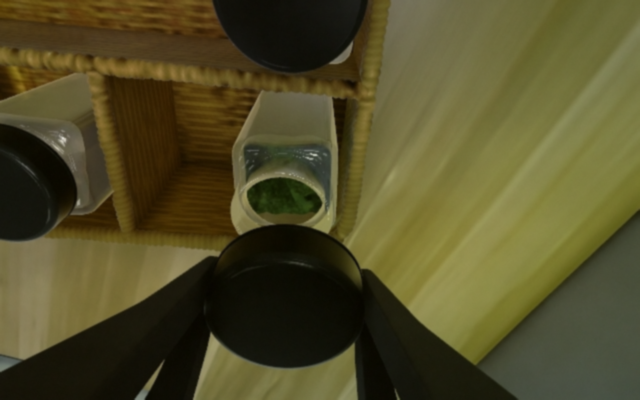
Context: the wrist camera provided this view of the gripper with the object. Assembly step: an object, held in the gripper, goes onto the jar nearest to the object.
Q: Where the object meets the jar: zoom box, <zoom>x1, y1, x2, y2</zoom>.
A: <zoom>140, 120, 410, 390</zoom>
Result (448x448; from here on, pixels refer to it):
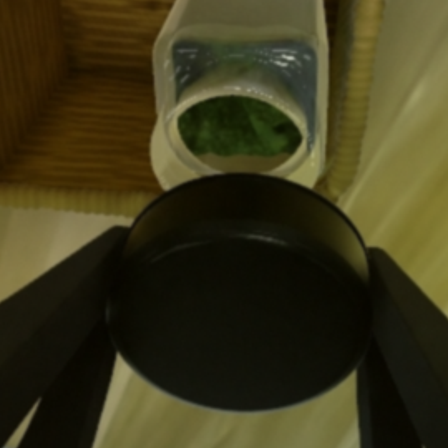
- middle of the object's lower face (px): (246, 273)
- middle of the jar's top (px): (234, 161)
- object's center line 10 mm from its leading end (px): (241, 316)
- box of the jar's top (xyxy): [149, 85, 319, 227]
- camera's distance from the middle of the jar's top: 13.7 cm
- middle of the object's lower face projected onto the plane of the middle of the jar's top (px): (257, 169)
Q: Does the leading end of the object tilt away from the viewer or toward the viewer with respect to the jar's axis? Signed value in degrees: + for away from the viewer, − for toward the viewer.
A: 0
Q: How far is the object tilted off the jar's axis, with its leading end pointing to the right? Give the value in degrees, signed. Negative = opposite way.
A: 0
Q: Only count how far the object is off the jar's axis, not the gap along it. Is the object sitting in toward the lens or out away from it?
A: out
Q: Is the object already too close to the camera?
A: No
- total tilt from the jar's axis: 0°
